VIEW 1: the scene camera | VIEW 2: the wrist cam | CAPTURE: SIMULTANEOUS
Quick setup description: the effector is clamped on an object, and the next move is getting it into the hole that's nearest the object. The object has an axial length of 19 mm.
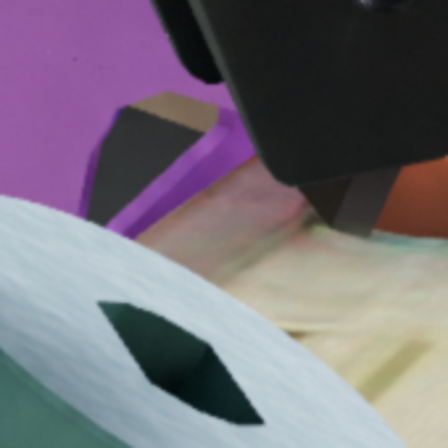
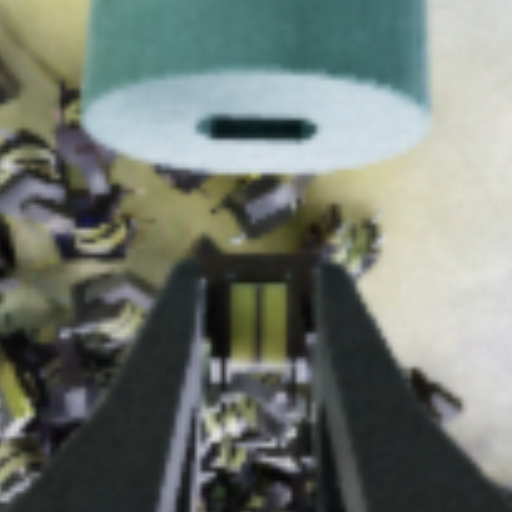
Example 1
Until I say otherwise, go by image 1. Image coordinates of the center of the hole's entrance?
(180,362)

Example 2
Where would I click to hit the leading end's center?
(309,183)

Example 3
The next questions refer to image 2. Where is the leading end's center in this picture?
(259,257)

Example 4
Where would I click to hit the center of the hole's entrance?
(256,129)

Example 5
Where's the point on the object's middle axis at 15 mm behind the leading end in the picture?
(257,376)

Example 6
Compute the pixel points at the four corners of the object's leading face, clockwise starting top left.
(198,252), (320,253), (319,262), (199,261)

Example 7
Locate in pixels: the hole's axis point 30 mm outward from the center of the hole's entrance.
(251,366)

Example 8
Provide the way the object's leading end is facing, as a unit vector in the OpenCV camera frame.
[-0.01, -0.86, 0.50]

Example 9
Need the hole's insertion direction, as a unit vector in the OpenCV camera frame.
[0.00, -0.93, 0.37]

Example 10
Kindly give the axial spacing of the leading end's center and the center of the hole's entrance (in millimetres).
16 mm

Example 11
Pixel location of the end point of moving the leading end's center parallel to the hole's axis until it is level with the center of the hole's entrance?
(262,133)

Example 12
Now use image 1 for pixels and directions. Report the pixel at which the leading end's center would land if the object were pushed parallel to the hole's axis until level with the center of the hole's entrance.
(197,365)

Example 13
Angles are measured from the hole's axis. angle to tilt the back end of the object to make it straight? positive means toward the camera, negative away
-4°

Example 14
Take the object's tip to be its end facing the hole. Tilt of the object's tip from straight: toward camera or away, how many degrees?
Away, 4°

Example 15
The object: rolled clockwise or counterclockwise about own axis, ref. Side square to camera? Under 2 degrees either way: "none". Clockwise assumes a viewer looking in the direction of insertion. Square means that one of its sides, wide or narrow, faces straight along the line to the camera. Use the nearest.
Counterclockwise

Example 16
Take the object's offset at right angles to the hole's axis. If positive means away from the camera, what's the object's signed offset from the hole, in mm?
+2 mm

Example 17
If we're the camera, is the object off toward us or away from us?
away from us

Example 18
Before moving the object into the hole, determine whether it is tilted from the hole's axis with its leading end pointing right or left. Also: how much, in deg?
Right, 7 degrees
